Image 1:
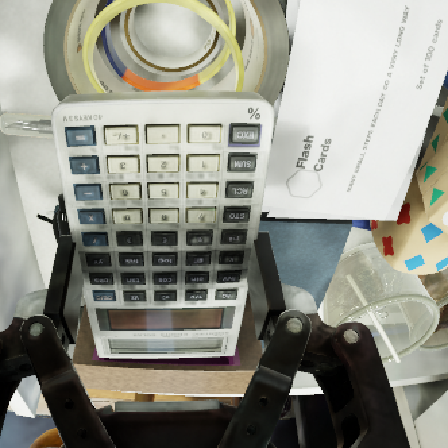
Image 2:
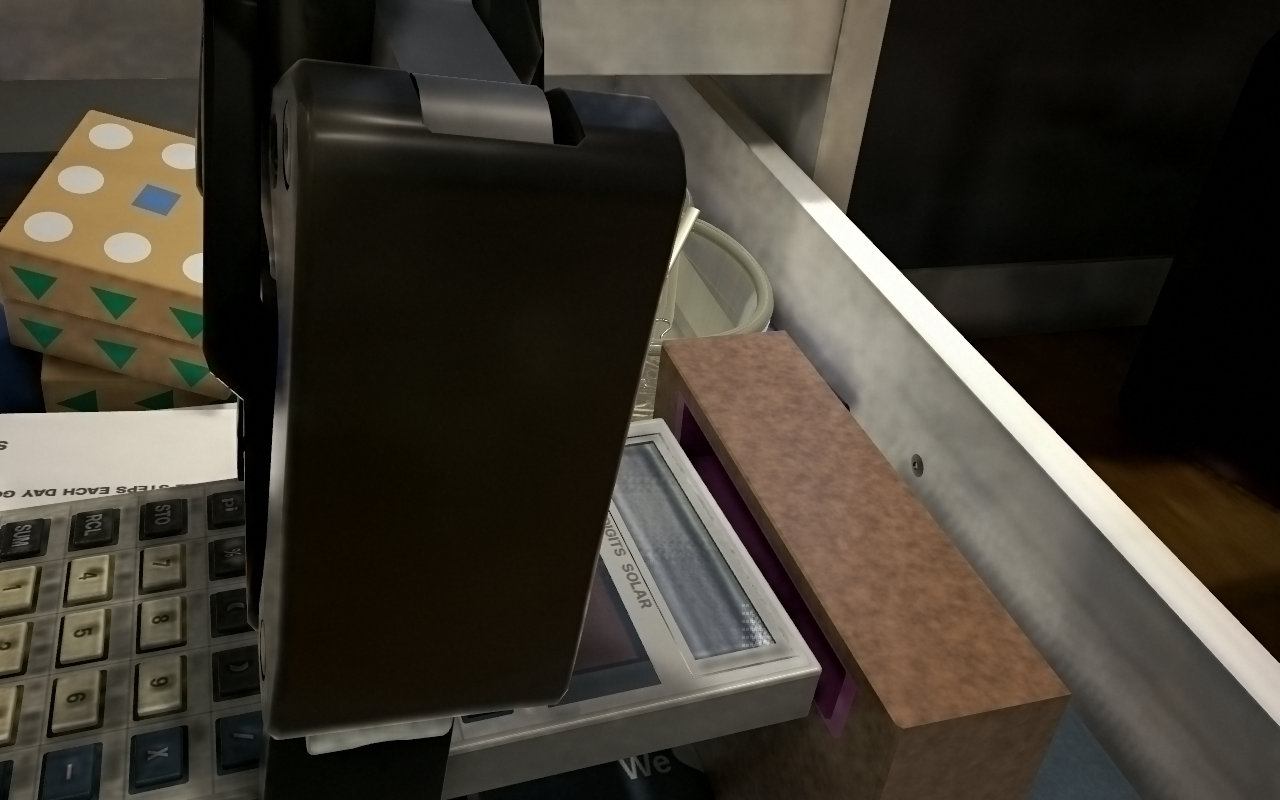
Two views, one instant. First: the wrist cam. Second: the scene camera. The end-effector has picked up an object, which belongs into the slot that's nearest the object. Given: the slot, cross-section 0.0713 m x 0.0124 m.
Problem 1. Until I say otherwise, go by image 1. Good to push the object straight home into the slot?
Not yet. Roll the object 3 degrees clockwise, as seen from its back end. Then push it straight in.
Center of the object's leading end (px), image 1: (166,349)
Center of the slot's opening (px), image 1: (166,353)
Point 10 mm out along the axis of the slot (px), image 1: (166,343)
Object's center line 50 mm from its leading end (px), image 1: (165,284)
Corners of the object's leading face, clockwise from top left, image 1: (101,341), (231,339), (233,356), (99,357)
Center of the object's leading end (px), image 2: (729,549)
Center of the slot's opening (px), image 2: (748,545)
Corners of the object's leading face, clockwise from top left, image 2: (663,417), (823,667), (813,720), (659,463)
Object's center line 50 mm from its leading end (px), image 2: (439,602)
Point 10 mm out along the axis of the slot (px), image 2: (694,553)
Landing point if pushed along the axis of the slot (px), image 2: (748,547)
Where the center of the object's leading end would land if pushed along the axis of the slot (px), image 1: (166,353)
